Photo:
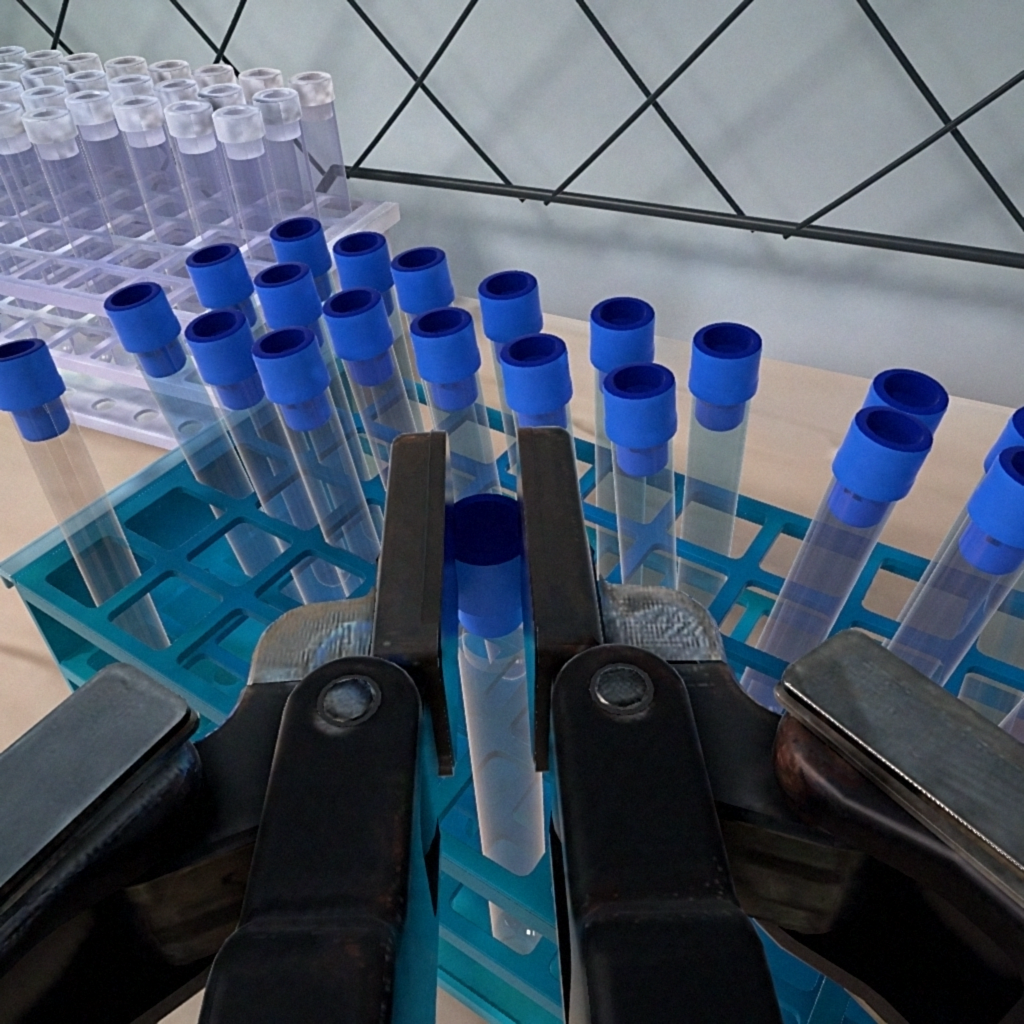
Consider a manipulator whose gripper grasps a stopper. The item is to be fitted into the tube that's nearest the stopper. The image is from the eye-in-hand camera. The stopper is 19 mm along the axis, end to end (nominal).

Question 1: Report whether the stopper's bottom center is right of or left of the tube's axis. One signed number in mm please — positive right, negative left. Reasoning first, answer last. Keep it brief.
Bottom at (492, 614), tube at (496, 633)
Gap along the axis ≈ 1.2 mm
Pushed straight in, it lands at (492, 619)
Its miss has a component of 2.3 px left
Scale that way ≈ 6.82 px/mm
Offset = 2.3 / 6.82 = 0.3 mm
=> -0.3
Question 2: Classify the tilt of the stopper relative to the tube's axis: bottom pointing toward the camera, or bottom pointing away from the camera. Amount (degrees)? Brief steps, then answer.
If it were straight, the stopper would be seen about 43° from end-on
It's seen about 37° from end-on
Its top leans 43 - 37 = 6° toward the camera, so its bottom points away from the camera
=> away, 6 deg
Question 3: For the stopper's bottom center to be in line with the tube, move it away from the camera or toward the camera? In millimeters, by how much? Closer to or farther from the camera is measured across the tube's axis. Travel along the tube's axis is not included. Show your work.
Bottom at (492, 614), tube at (496, 633)
Gap along the axis ≈ 1.2 mm
Pushed straight in, it lands at (492, 619)
Its miss has a component of 13.6 px away from the camera
Scale that way ≈ 5.09 px/mm
Offset = 13.6 / 5.09 = 2.7 mm
=> toward, 2.7 mm
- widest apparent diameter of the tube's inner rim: 68 px
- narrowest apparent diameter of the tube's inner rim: 51 px
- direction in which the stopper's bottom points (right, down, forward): [0.03, 0.69, 0.73]
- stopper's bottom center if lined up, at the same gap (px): (495, 627)
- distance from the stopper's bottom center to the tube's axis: 2.7 mm
